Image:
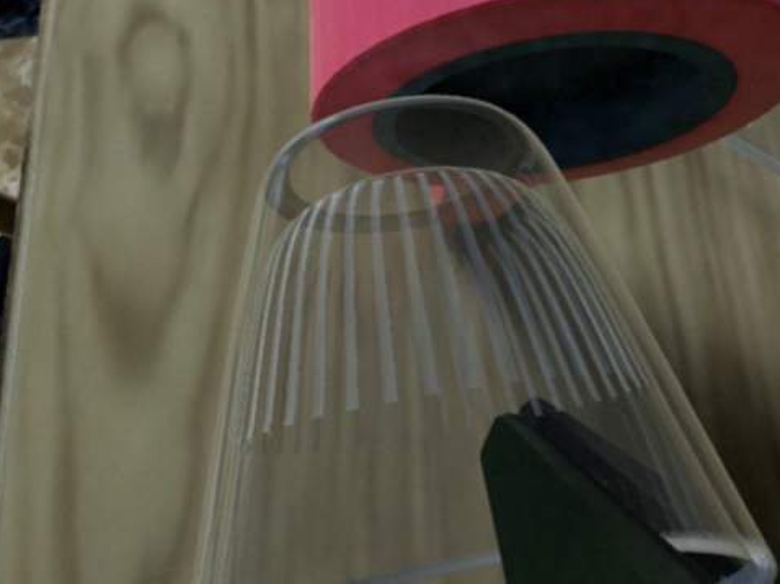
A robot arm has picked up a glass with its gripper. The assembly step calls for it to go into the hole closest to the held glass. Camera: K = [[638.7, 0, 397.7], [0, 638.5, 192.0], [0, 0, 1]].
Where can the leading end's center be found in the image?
(399, 168)

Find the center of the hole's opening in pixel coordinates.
(544, 121)

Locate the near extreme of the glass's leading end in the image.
(373, 98)

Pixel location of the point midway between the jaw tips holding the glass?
(499, 450)

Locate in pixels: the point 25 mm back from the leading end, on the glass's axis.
(419, 281)

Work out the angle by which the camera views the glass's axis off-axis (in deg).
62.9

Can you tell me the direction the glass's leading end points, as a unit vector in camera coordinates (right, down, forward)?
[-0.15, -0.89, 0.42]

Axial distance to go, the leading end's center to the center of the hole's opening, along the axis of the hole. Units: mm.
10.3 mm

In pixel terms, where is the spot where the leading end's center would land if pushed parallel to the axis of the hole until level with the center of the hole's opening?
(397, 123)

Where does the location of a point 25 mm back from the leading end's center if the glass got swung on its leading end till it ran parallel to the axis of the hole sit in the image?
(406, 287)

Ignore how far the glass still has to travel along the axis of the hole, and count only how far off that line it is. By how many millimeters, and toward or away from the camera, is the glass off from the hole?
7.8 mm toward the camera.

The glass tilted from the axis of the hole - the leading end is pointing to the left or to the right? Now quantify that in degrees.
7.0 degrees left

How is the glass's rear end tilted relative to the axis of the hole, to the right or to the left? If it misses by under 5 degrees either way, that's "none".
Right

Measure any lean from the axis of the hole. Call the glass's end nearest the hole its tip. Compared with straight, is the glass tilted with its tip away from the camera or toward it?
It's tilted with its tip away from the camera.

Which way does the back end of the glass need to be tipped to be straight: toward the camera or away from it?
The back end needs to be tipped away from the camera.

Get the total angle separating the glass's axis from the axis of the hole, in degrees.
10.6
